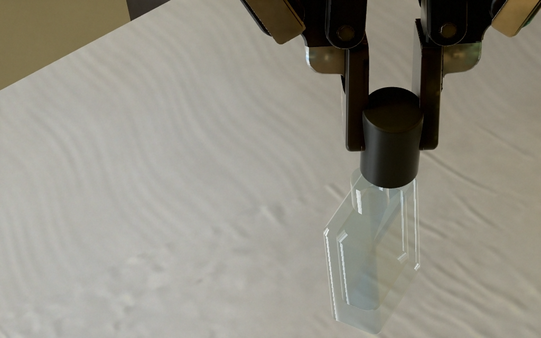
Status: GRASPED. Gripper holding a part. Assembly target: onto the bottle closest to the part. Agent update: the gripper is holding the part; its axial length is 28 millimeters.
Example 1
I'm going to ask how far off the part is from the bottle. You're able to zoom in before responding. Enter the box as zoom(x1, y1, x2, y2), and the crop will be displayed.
zoom(300, 80, 470, 250)
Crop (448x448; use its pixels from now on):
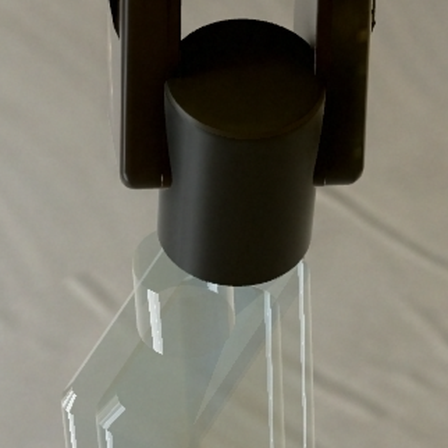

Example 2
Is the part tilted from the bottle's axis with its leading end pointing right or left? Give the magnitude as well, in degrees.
5 deg left

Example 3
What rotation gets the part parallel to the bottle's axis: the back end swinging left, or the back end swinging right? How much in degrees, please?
5 deg left

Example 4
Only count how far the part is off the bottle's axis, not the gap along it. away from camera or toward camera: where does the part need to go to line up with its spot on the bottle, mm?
away from camera, 1.1 mm

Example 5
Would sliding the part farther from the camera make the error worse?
No

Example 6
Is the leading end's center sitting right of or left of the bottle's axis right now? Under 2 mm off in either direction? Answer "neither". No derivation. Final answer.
Right

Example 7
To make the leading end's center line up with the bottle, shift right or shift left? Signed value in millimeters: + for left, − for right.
6.7

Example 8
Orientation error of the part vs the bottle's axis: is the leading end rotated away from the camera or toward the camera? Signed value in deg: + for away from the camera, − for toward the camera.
2

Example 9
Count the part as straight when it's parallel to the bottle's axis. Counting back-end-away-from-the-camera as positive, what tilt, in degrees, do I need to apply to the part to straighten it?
2 degrees
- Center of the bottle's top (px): [181, 260]
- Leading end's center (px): [234, 226]
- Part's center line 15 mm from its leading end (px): [240, 145]
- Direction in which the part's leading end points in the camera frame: [0.02, 0.65, 0.76]
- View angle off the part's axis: 41 deg
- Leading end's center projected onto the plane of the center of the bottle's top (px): [236, 263]
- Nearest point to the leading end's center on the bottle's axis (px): [179, 223]
